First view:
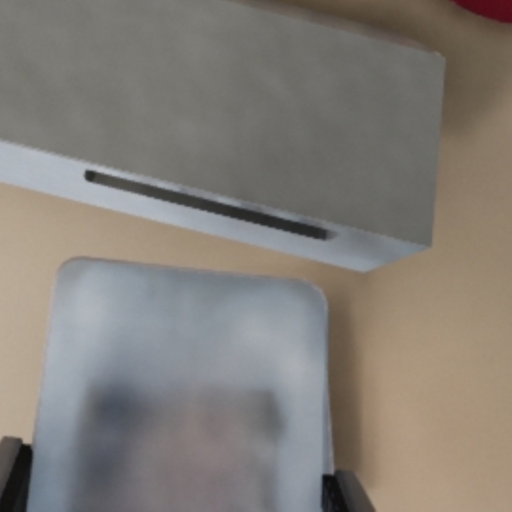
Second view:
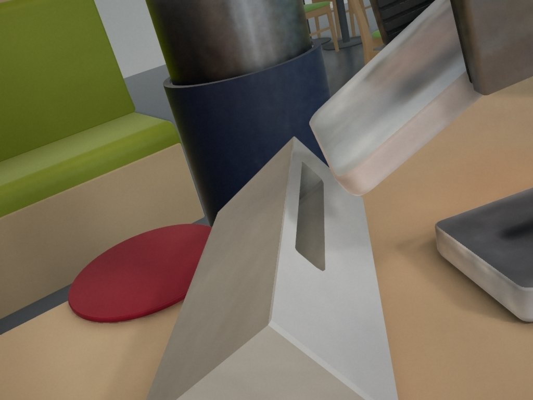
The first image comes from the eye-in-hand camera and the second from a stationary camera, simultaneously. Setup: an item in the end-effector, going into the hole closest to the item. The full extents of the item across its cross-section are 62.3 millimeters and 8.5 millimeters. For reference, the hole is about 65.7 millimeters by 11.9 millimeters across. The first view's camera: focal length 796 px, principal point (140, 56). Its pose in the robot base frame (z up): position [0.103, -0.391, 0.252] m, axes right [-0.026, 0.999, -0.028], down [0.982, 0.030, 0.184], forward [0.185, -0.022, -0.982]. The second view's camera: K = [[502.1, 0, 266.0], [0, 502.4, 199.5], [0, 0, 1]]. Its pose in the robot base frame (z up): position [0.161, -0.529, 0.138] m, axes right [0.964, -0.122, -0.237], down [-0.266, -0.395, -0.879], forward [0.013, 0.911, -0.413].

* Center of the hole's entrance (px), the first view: (209, 206)
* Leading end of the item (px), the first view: (191, 268)
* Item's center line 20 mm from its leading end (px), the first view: (184, 360)
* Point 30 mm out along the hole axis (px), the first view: (186, 328)
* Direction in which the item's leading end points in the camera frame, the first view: [0.10, -0.94, 0.33]
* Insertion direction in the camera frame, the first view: [0.22, -0.89, 0.40]
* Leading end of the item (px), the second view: (327, 155)
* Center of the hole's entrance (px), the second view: (311, 208)
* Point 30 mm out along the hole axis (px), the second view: (378, 148)
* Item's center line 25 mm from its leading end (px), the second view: (389, 99)
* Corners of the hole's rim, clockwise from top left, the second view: (302, 161), (323, 180), (325, 274), (294, 249)
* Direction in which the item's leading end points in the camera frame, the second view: [-0.72, 0.65, 0.25]
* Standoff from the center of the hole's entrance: 18.1 mm
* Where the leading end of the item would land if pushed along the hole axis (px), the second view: (287, 192)
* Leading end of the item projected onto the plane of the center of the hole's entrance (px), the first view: (205, 193)
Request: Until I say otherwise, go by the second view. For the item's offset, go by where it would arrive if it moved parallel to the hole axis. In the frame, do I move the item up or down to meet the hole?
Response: down
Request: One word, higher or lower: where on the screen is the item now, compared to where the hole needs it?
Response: higher
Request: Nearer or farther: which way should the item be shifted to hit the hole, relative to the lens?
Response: Farther
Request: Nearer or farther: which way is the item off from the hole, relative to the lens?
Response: Nearer
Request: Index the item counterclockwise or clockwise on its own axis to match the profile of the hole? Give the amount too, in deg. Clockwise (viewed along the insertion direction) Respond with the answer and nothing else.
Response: 5° clockwise
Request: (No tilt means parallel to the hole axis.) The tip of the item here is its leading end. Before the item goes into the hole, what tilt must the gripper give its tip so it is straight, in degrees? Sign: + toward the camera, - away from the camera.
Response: -8°
